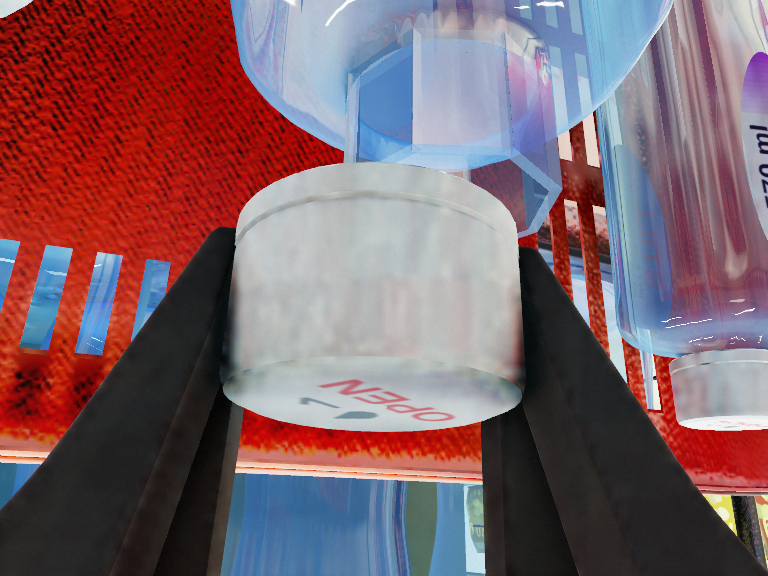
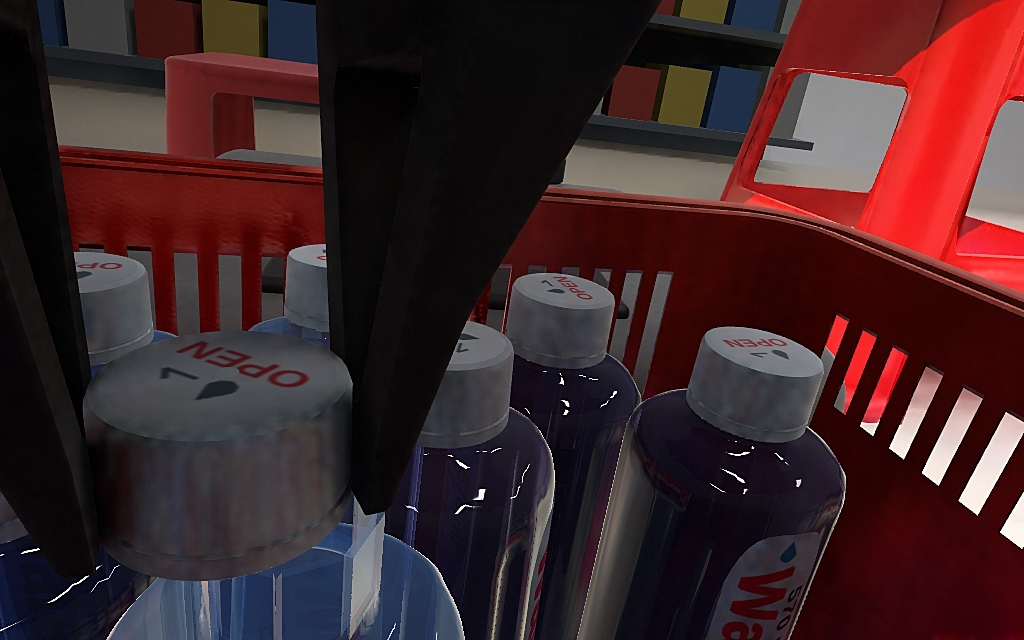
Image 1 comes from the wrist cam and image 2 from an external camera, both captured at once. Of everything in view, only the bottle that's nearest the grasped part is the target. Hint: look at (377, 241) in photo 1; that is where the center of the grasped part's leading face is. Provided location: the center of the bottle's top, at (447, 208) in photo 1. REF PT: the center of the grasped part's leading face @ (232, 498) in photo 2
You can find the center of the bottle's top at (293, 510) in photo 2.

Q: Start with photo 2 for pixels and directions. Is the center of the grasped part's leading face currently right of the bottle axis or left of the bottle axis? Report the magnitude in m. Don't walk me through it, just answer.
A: left, 0.008 m
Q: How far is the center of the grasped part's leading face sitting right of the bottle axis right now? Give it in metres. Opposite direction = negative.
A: -0.008
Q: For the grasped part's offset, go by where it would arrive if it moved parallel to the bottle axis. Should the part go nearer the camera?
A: No
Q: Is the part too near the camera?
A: Yes
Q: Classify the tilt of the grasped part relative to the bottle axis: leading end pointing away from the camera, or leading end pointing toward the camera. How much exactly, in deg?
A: toward, 1°
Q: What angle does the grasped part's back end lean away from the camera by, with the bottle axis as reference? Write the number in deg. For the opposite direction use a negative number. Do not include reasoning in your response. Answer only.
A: +1
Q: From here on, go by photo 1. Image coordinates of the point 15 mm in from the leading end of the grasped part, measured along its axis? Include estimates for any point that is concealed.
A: (373, 364)
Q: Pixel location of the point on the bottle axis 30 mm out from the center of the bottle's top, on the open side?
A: (453, 465)
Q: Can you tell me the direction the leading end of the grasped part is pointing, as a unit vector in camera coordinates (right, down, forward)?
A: [0.02, -0.91, 0.41]
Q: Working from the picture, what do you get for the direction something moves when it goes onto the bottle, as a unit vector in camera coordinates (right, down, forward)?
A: [0.02, -0.92, 0.39]
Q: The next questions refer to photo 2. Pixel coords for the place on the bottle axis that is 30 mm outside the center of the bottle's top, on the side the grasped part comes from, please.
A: (294, 326)
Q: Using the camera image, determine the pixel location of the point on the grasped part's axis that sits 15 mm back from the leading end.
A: (228, 403)
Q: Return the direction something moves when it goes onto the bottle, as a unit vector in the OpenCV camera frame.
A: [-0.13, 0.92, 0.38]
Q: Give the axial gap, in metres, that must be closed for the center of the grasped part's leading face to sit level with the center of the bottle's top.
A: 0.005 m
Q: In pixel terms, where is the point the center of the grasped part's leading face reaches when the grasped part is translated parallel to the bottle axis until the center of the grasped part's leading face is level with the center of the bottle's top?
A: (233, 525)
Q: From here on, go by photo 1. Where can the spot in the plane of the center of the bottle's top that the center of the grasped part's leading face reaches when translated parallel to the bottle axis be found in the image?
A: (378, 206)
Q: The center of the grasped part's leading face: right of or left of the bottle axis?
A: left
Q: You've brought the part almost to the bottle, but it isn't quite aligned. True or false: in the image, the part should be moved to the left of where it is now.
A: False
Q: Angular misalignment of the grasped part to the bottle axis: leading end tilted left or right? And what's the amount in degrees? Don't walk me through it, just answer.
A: 0°
